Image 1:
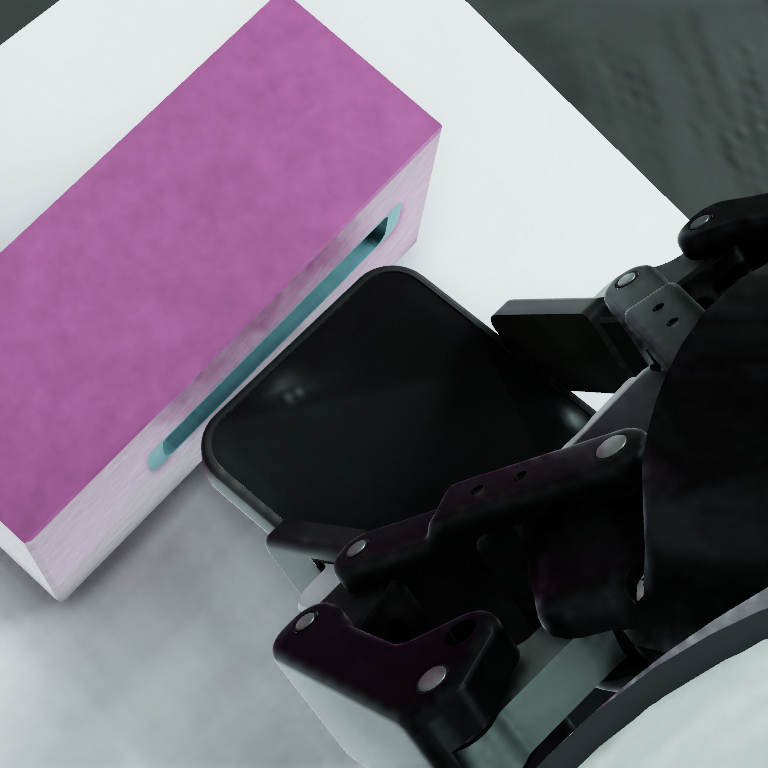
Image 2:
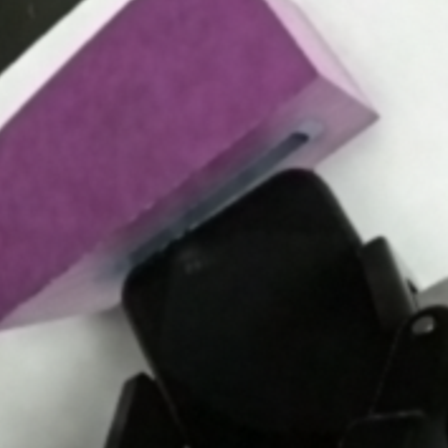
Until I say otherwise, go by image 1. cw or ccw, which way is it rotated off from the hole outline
cw

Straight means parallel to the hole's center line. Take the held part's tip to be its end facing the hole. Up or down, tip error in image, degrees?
Down 2°

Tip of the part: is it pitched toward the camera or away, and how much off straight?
Away, 6°

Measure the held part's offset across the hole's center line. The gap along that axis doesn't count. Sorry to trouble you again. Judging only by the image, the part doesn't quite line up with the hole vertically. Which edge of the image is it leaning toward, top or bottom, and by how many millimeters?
Bottom, 1.2 mm

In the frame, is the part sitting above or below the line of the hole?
Below
